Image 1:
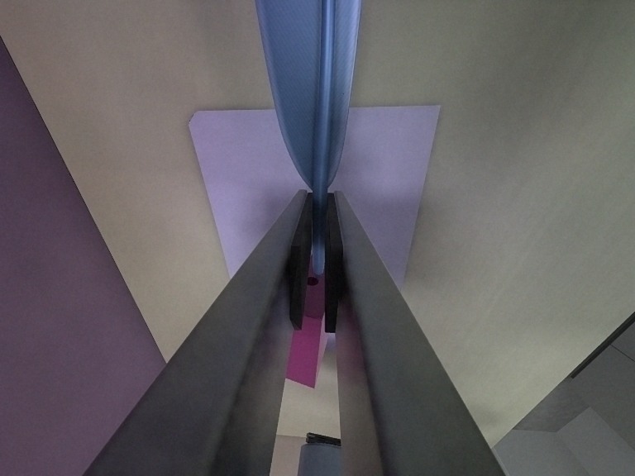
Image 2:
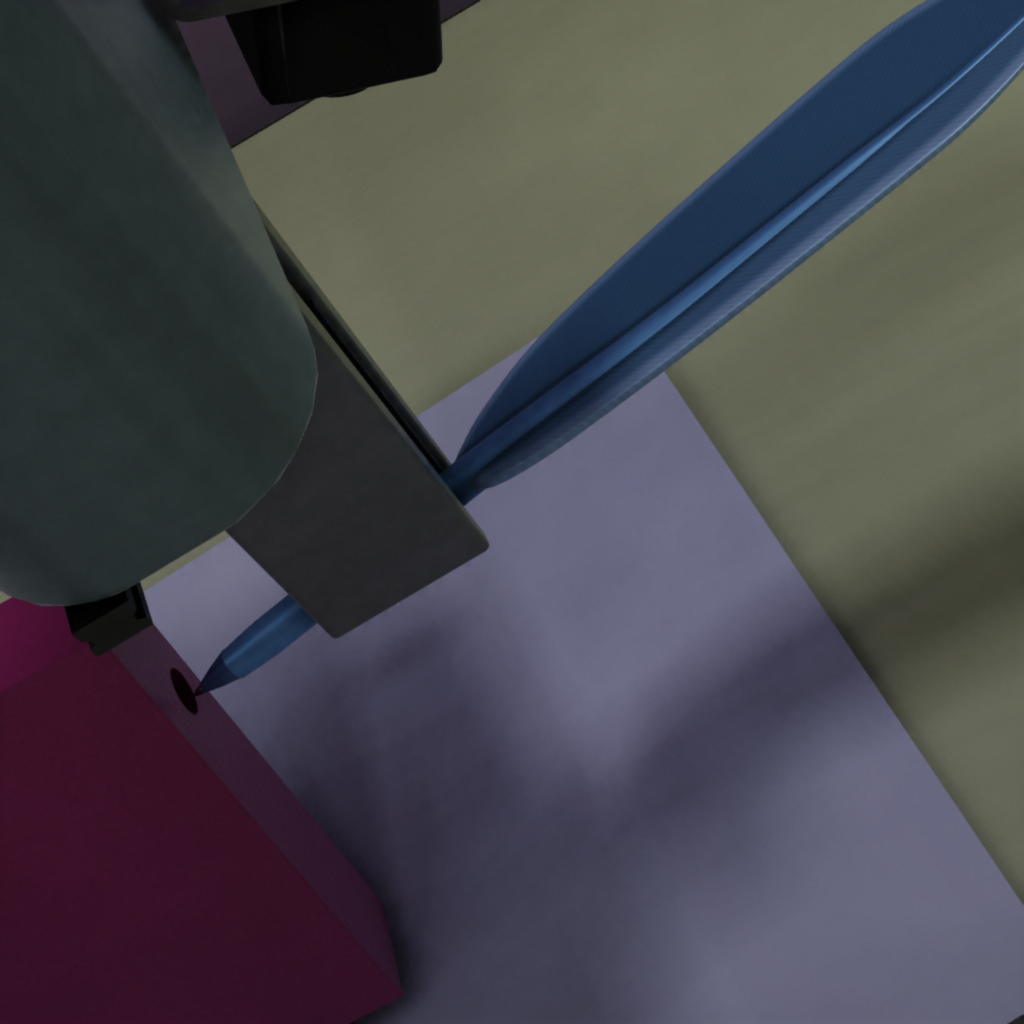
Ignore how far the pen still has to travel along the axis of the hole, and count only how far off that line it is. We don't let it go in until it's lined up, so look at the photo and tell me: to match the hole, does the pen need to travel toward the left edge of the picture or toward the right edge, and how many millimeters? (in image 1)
Toward the left edge, 4.1 mm
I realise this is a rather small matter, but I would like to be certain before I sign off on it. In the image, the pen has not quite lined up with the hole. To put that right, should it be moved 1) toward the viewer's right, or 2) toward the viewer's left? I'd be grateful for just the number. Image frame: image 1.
2
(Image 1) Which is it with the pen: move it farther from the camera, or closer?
Move it farther from the camera, 2.5 mm.
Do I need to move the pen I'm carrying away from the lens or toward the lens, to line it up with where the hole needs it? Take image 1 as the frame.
I need to move it away from the lens.
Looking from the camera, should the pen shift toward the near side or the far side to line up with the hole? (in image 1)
Far side
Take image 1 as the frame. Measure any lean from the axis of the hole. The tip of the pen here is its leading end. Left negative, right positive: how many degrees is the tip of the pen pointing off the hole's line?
4°
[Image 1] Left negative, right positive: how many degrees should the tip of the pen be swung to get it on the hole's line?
-4°
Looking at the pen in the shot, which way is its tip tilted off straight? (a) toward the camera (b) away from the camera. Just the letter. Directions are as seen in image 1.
b
